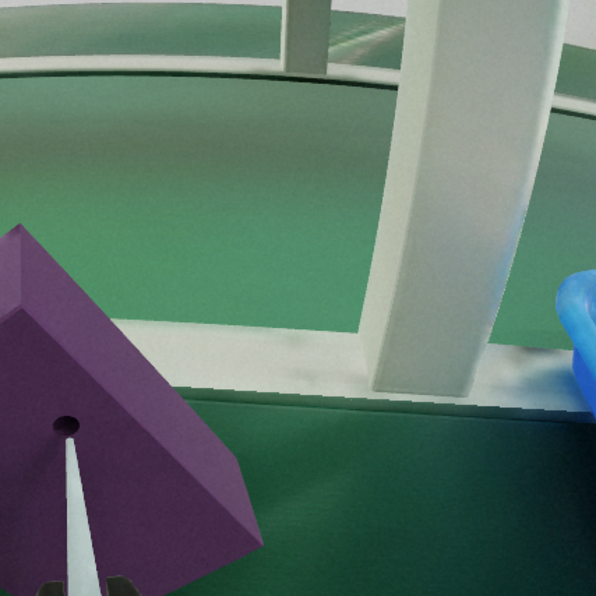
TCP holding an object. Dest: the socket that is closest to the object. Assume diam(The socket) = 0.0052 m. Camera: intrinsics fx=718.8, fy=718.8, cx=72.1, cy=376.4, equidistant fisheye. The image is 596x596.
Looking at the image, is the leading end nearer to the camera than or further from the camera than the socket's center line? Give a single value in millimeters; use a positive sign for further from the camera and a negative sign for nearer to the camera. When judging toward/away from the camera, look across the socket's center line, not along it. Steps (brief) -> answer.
Leading end at (69, 440), socket at (66, 425)
Gap along the axis ≈ 3.5 mm
Pushed straight in, it lands at (68, 427)
Its miss has a component of 1.7 px further from the camera
Scale that way ≈ 3.81 px/mm
Offset = 1.7 / 3.81 = 0.4 mm
Answer: 0.4
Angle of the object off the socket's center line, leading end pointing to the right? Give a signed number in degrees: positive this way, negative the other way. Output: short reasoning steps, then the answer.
Leading end at (69, 440)
30 mm back along its center line: (83, 581)
If it were straight, that would be at (82, 570)
The difference has a component of 0.1 px to the left
At about 6.22 px/mm, that's 0.1 / 6.22 = 0.0 mm
Its tail end leans asin(0.0 / 30) = 0° that way
Answer: 0
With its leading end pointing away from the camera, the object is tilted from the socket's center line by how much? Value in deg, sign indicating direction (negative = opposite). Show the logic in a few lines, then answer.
If it were straight, the object would be seen about 44° from end-on
It's seen about 51° from end-on
Its tail end leans 51 - 44 = 7° further from the camera, so its leading end points nearer to the camera
Answer: -7
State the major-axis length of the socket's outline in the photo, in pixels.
27
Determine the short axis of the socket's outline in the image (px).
20
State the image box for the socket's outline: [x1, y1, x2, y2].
[52, 415, 79, 435]
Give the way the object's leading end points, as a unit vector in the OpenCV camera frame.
[-0.07, -0.71, 0.70]
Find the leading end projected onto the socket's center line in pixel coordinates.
(67, 438)
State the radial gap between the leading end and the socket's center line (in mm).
0.6
